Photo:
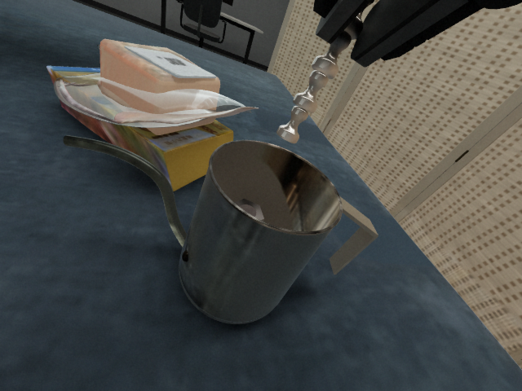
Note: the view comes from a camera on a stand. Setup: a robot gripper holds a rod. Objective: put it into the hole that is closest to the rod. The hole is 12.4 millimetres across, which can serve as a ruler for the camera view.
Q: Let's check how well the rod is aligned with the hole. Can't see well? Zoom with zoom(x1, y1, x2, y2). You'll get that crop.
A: zoom(190, 10, 430, 250)
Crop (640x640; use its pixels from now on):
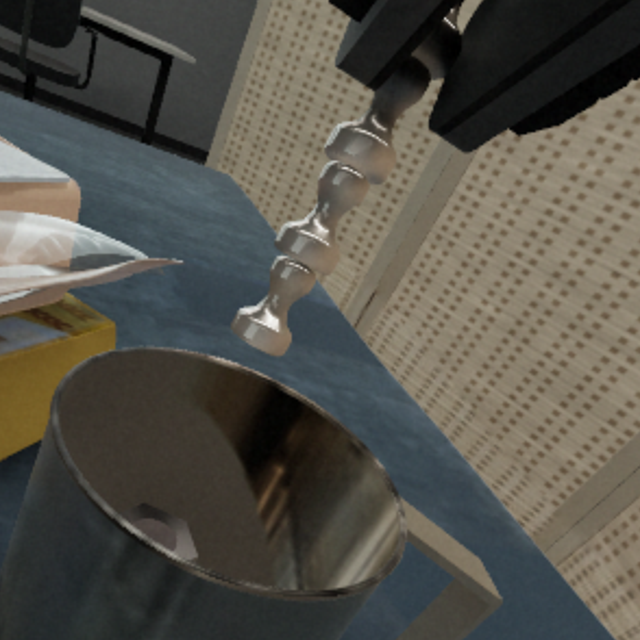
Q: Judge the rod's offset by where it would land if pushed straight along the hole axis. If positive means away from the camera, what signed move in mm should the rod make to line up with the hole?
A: -1.5 mm
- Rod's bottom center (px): (255, 343)
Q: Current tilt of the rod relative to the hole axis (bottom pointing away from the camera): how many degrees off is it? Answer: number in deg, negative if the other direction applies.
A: -13
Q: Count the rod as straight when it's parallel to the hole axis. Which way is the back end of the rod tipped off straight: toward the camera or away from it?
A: The back end is tipped away from the camera.
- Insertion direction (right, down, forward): [-0.33, 0.72, 0.61]
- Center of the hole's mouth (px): (153, 536)
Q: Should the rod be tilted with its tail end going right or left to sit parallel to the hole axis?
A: Left
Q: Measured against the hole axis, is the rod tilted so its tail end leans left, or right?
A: Right
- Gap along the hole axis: 55.2 mm
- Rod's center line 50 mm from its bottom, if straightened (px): (406, 12)
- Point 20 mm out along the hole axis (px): (179, 477)
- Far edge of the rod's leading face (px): (256, 339)
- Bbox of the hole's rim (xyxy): [129, 518, 177, 555]
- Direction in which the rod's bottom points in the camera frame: [-0.45, 0.79, 0.41]
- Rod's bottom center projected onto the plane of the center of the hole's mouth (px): (166, 537)
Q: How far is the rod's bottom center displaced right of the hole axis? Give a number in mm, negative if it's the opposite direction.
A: +3.1
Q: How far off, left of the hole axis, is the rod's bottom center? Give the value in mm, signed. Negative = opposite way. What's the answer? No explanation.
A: -3.1
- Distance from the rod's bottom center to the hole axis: 3.4 mm
